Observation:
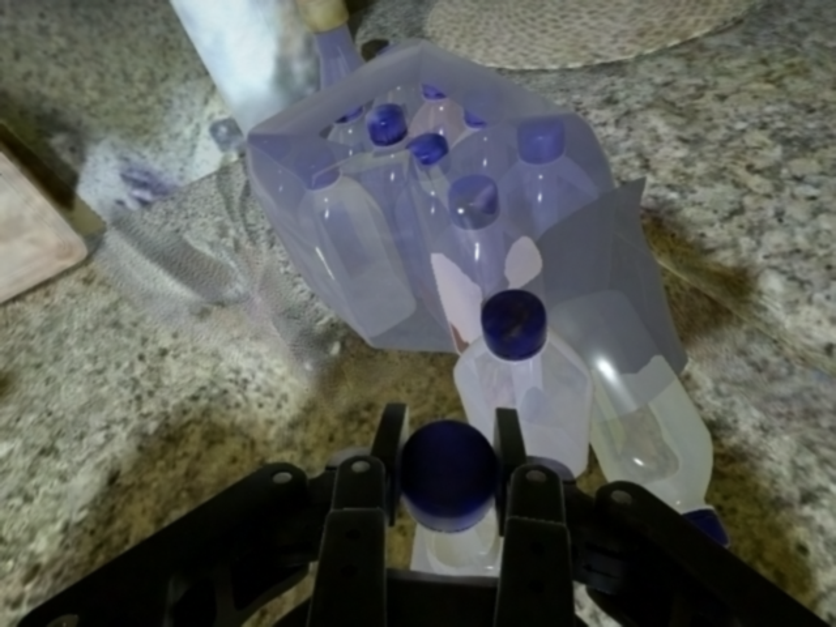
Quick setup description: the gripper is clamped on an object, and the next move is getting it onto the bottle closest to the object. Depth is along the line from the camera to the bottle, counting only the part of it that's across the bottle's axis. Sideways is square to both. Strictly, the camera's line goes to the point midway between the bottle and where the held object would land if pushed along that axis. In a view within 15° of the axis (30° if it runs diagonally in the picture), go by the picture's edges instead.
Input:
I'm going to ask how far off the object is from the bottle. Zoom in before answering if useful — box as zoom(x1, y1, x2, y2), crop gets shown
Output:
zoom(370, 360, 600, 590)
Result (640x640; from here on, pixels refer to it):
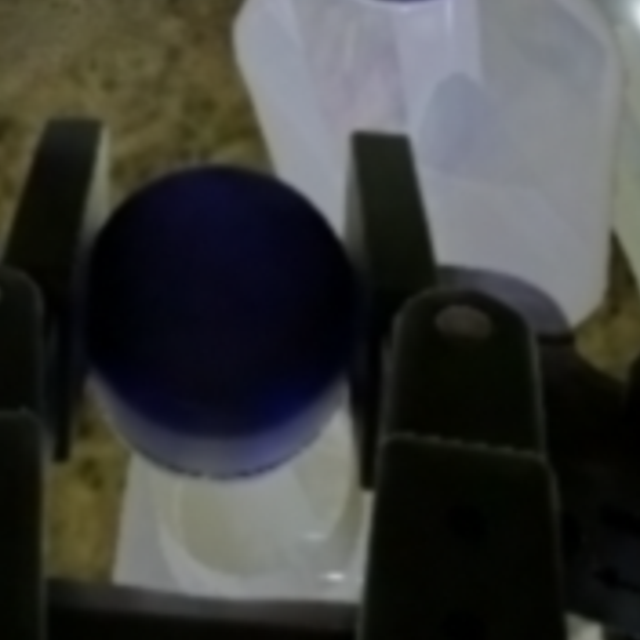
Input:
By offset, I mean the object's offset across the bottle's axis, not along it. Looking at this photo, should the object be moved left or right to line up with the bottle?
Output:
It should be moved left.
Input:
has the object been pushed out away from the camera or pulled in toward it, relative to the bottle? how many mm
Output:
pushed out away from the camera, 5.9 mm
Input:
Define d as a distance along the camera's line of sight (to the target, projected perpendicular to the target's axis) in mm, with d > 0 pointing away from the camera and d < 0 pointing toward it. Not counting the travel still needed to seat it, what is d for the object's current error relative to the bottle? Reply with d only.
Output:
5.9
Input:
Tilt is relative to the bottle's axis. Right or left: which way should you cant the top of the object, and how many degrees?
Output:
Left, 8 degrees
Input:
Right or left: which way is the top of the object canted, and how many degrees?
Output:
Right, 8 degrees
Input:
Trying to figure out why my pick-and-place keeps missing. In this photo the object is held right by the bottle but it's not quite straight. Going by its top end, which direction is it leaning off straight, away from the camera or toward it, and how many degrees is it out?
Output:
Toward the camera, 5°
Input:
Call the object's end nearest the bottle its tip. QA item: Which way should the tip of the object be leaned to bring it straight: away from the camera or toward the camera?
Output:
The tip should be leaned 5° toward the camera.
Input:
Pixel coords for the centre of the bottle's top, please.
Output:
[248, 463]
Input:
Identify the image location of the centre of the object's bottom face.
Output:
[218, 346]
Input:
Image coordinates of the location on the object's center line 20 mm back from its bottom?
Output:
[215, 282]
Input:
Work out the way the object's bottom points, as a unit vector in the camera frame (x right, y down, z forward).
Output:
[0.06, 0.62, 0.78]
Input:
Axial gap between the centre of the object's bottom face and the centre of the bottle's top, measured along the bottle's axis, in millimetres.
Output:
22.7 mm
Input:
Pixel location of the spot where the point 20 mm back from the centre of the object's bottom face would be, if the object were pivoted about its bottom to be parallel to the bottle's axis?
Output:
[184, 280]
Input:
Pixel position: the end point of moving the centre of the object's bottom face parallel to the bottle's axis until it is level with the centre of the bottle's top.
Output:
[248, 408]
